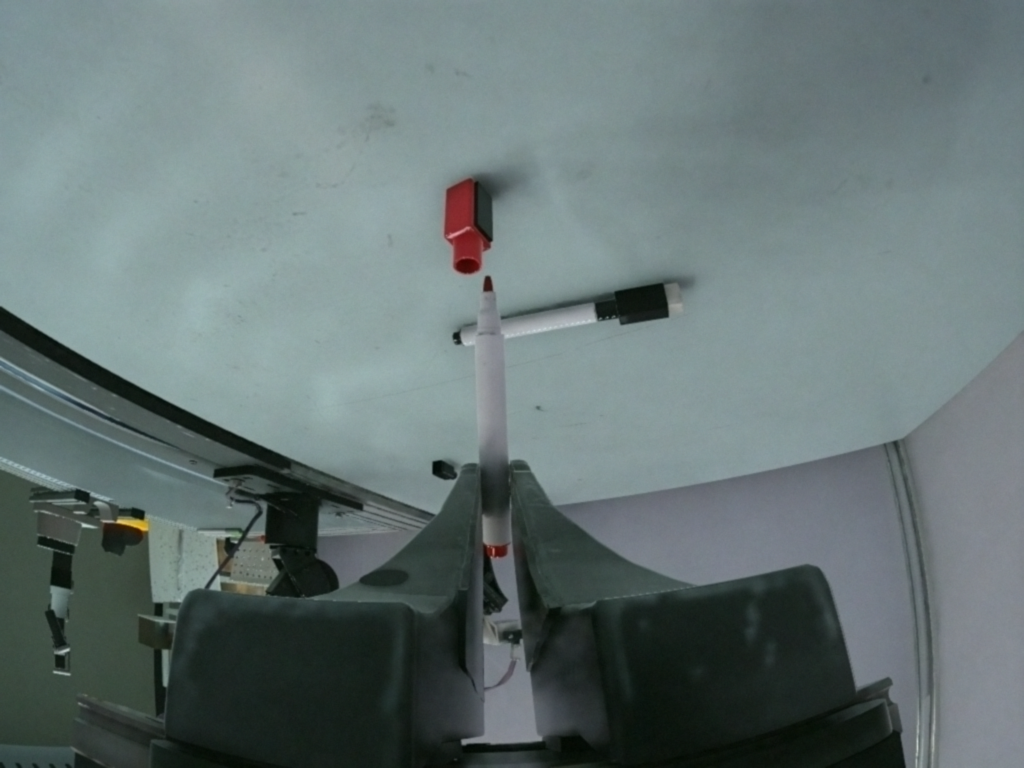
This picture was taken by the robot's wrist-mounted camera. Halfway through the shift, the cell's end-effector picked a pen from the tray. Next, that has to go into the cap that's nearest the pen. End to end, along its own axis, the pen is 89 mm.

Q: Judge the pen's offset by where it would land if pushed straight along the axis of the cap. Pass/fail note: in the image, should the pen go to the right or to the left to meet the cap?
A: To the left

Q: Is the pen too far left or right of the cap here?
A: right

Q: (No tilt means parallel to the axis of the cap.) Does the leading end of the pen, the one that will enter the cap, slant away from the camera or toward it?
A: toward
